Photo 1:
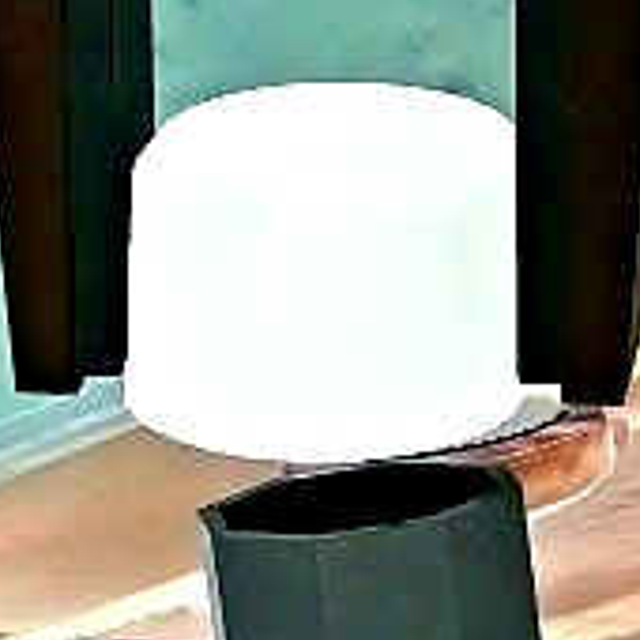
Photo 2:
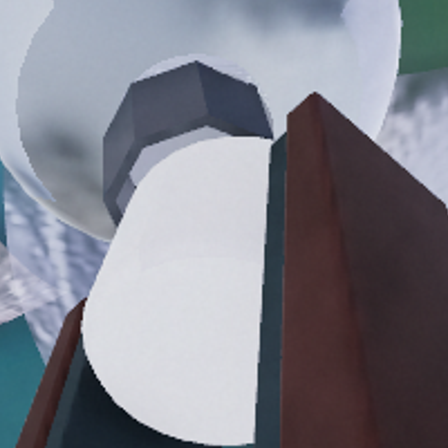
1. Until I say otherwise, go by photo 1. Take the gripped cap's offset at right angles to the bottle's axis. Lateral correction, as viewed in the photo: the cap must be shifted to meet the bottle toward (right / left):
Right
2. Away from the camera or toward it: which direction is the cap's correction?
Toward the camera.
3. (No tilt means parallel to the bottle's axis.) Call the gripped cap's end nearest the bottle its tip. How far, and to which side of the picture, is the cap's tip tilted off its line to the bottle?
7° to the left
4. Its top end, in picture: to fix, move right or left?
left
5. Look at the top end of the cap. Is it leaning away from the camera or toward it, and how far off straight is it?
Toward the camera, 9 degrees
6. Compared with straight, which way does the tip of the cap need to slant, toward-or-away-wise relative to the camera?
Toward the camera
